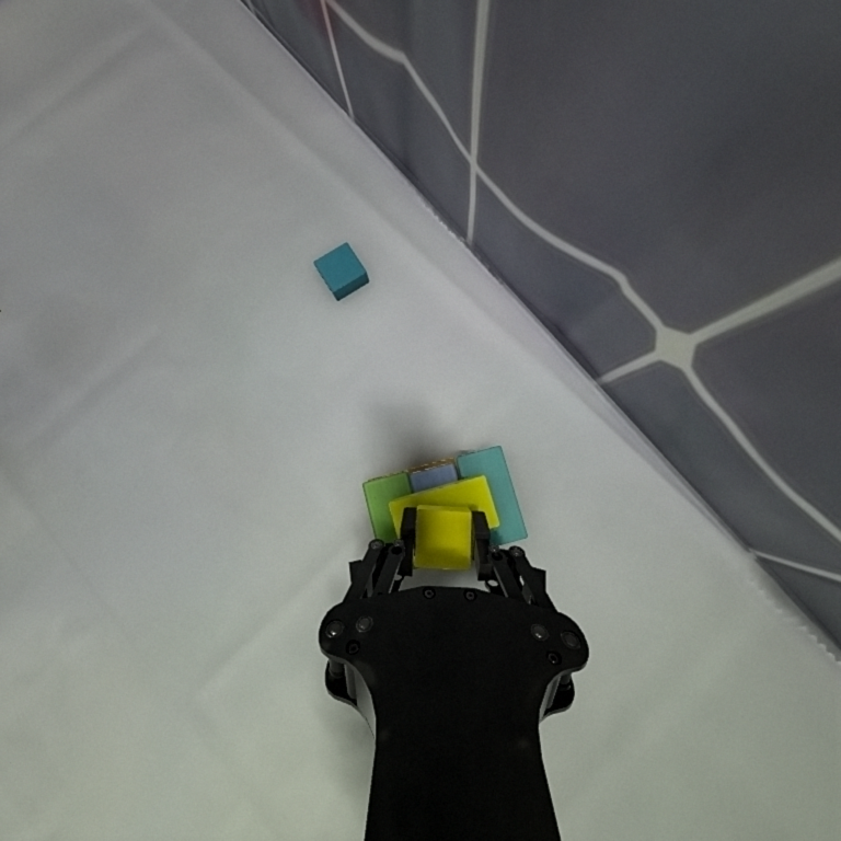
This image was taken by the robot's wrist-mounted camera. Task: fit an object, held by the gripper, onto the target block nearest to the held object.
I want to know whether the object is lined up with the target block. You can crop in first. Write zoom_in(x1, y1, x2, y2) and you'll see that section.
zoom_in(340, 420, 530, 610)
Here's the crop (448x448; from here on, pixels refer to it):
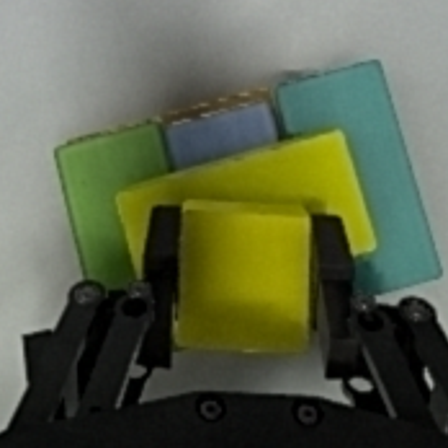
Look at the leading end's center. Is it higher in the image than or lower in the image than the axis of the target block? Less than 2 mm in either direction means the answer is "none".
lower
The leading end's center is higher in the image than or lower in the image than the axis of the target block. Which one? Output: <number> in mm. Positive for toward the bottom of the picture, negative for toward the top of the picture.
10.0
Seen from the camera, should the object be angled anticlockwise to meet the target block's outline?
Yes
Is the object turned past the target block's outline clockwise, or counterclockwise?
clockwise
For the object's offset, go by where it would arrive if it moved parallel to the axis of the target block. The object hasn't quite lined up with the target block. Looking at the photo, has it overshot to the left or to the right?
It has overshot to the left.
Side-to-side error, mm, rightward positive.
-1.3 mm
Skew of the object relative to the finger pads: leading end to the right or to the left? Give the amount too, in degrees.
0°
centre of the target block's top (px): [245, 221]
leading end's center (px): [241, 265]
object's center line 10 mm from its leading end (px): [243, 276]
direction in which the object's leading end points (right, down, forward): [0.02, 0.09, 1.00]
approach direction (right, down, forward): [0.02, 0.13, 0.99]
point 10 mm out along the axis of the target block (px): [247, 228]
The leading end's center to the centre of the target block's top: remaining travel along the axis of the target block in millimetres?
Unclear when looking along the axis: probably 0 to 6 mm. A look from the side would settle it.
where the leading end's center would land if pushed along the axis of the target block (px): [240, 263]
